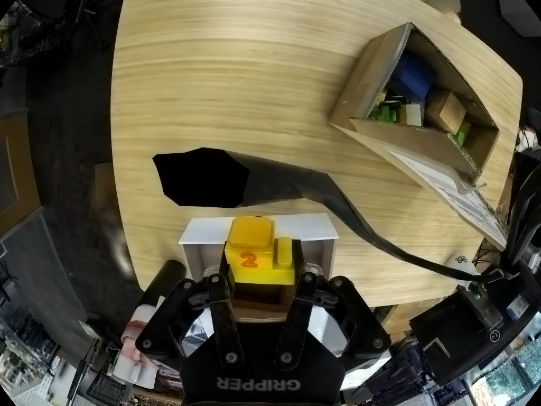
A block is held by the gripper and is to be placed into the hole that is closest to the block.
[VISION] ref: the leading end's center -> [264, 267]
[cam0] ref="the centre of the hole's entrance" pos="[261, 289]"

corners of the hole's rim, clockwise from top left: [236, 273], [284, 280], [288, 305], [233, 298]
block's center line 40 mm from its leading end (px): [262, 232]
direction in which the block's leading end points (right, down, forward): [0.02, 0.80, 0.59]
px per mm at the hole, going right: 1.1
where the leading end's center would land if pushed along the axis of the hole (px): [255, 296]
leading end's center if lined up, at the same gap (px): [269, 260]
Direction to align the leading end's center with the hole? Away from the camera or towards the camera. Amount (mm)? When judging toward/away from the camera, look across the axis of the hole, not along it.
away, 11.2 mm
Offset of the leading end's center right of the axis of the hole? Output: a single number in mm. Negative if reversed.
-2.7
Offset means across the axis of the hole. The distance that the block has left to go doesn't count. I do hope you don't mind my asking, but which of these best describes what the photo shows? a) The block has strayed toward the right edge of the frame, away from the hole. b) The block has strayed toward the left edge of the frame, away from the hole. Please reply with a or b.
b
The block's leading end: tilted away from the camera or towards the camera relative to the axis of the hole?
away
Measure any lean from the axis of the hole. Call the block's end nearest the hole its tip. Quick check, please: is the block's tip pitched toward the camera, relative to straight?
No
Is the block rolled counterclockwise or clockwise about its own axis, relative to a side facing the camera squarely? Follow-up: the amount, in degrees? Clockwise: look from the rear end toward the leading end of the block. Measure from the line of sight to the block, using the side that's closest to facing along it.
clockwise, 7°
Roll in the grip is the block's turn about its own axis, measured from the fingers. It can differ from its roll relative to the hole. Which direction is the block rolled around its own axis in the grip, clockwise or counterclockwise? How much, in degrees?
clockwise, 4°
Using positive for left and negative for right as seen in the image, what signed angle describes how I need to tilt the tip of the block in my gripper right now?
12°
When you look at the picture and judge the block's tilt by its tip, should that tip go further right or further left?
The tip should go further left.
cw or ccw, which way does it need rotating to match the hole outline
ccw
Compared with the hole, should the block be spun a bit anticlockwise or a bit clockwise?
anticlockwise
